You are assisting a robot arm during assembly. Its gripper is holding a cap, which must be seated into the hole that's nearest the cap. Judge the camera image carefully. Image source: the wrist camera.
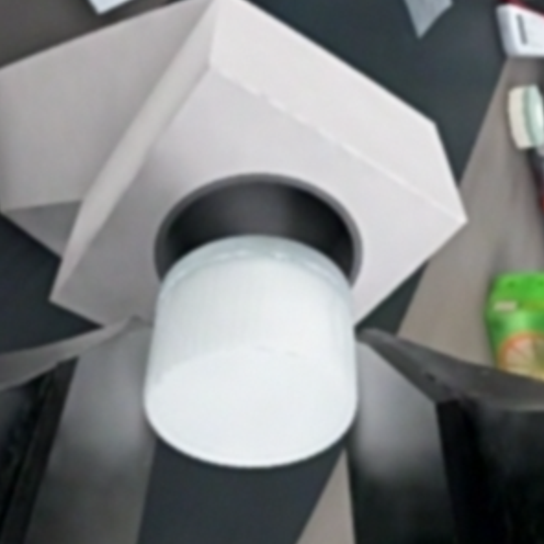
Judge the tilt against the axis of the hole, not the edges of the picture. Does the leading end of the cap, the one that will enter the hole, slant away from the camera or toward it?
toward

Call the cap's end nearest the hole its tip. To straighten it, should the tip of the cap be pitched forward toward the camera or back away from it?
The tip should be pitched back away from the camera.

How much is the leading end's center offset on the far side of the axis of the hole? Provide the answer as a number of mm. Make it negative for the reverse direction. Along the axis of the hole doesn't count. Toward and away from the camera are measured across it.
3.4

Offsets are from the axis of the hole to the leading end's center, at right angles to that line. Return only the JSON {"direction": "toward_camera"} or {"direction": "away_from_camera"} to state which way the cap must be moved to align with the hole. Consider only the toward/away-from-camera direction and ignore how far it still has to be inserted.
{"direction": "toward_camera"}

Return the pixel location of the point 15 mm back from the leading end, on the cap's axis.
(251, 383)

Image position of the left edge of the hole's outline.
(160, 257)

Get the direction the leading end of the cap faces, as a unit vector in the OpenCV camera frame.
[0.06, -0.66, 0.75]

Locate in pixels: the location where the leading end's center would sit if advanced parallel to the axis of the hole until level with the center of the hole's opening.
(256, 275)

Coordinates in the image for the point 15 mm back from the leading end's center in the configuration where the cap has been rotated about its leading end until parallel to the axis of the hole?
(251, 381)

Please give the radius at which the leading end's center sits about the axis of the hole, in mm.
3.4
